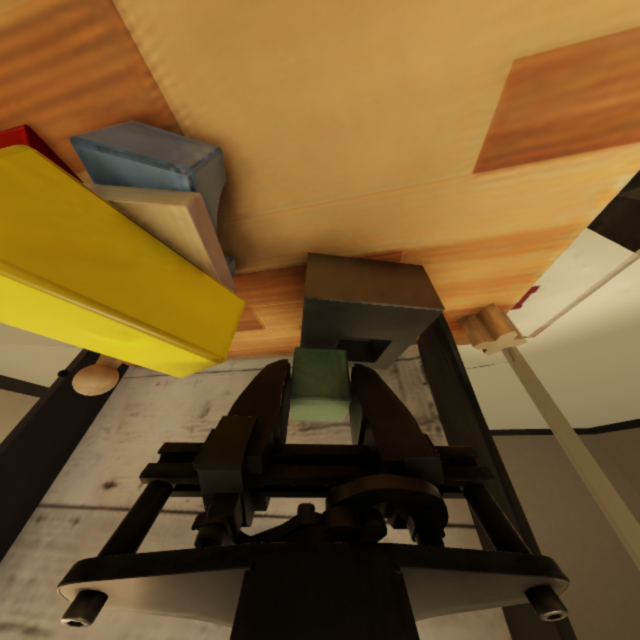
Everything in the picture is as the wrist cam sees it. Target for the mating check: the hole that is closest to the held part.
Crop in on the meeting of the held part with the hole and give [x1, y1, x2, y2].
[210, 270, 460, 520]
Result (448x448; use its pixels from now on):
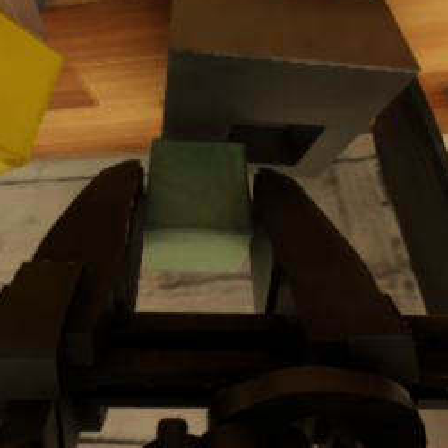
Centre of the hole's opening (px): [268, 145]
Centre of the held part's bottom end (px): [195, 164]
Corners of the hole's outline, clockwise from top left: [235, 119], [327, 126], [295, 166], [218, 161]
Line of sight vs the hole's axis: 62°
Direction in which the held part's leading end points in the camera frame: [0.00, -0.69, 0.72]
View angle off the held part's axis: 56°
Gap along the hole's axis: 8.4 mm
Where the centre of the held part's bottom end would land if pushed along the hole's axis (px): [195, 142]
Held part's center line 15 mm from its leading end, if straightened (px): [194, 207]
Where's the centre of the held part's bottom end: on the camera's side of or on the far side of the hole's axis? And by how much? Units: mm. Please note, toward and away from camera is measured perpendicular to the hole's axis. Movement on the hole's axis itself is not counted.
4.6 mm to the camera's side
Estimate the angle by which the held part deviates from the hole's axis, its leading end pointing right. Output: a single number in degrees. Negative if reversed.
-1
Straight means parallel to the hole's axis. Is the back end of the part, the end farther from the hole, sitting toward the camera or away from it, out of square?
Toward the camera
